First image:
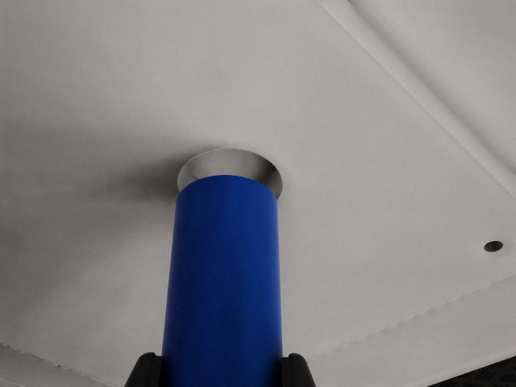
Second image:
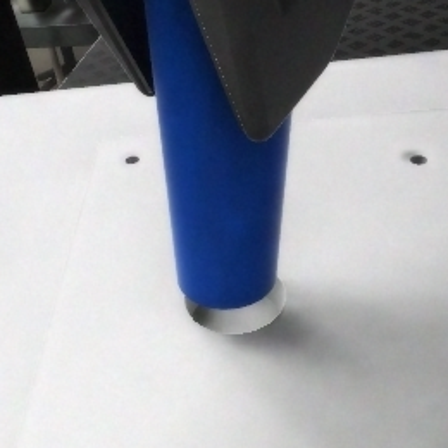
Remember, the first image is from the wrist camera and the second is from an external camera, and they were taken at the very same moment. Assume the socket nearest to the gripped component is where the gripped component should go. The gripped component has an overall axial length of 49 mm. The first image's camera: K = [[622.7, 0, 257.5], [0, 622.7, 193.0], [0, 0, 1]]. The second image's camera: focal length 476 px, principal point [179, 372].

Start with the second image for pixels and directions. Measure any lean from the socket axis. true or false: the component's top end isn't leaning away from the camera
false
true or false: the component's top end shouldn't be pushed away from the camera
true
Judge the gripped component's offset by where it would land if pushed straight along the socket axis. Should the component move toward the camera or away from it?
away
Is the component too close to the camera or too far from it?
Too close
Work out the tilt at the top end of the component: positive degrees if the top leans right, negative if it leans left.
+2°
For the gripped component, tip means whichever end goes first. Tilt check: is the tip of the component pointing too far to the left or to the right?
left
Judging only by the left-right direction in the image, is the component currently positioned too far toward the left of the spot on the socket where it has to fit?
Yes
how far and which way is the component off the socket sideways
1.3 mm left
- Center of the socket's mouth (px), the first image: [230, 186]
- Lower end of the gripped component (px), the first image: [227, 205]
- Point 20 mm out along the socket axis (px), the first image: [225, 289]
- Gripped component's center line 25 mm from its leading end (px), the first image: [222, 356]
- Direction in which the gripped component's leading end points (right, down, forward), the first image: [-0.01, -0.78, 0.62]
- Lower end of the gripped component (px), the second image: [226, 276]
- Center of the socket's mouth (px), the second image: [234, 295]
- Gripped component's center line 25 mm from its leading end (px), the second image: [224, 115]
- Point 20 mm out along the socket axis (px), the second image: [231, 192]
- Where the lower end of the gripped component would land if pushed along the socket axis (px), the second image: [227, 302]
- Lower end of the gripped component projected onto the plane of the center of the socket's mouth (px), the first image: [228, 178]
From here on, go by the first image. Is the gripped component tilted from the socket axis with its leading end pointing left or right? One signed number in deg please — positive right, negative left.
-1
